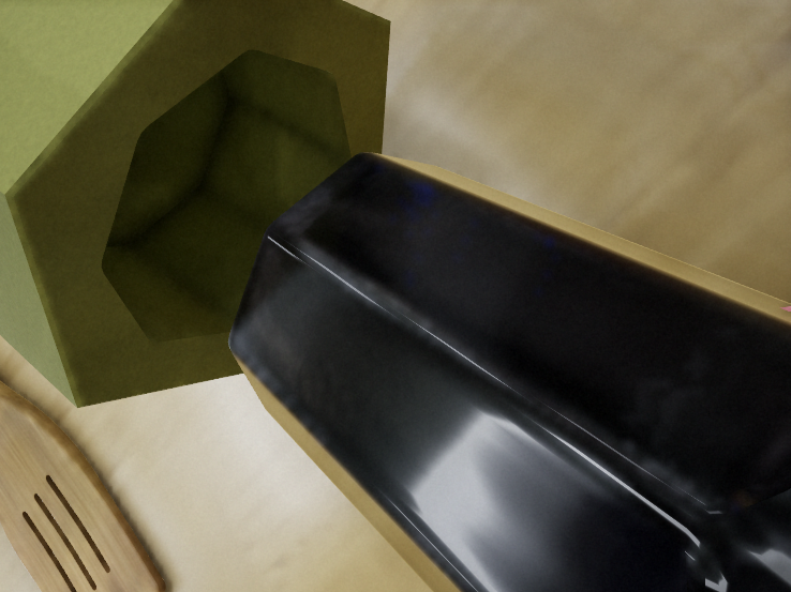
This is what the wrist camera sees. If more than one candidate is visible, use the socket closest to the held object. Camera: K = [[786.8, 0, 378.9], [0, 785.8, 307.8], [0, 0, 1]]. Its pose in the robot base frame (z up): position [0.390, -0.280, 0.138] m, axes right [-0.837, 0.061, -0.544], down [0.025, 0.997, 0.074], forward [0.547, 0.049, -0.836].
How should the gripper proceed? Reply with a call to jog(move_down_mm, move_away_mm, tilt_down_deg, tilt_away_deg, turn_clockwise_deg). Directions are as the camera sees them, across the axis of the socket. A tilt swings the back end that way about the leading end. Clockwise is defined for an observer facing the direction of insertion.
jog(-1.5, -5.6, -1, 7, 0)
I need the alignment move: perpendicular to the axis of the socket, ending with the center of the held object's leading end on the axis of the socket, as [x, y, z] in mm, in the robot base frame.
[-1.8, -2.9, 4.7]
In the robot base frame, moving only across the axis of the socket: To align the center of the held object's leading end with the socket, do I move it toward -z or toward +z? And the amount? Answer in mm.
4.7 mm +z
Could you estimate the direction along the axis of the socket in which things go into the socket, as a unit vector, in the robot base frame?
[0.86, -0.51, 0.00]
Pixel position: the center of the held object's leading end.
[347, 285]
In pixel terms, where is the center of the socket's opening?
[243, 207]
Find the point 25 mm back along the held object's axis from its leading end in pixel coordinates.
[448, 354]
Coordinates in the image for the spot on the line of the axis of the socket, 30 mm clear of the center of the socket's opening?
[359, 282]
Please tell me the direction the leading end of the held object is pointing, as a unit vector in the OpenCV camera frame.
[-0.69, -0.47, 0.55]
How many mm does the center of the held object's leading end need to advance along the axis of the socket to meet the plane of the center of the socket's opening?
25.0 mm
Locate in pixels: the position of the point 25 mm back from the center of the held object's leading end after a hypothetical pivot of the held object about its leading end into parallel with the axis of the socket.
[455, 356]
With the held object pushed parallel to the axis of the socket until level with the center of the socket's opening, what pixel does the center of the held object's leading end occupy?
[253, 224]
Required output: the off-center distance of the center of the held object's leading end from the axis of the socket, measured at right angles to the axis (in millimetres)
5.8
